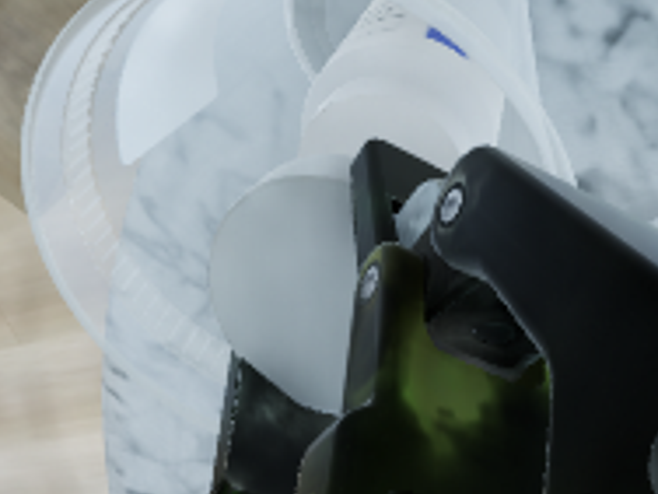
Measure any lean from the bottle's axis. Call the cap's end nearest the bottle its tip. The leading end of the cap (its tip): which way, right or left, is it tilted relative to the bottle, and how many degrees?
Right, 6°

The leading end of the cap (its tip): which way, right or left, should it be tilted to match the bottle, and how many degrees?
Left, 6°

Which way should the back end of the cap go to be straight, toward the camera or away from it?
Away from the camera, by 8°.

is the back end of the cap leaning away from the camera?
no

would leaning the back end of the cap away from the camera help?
yes
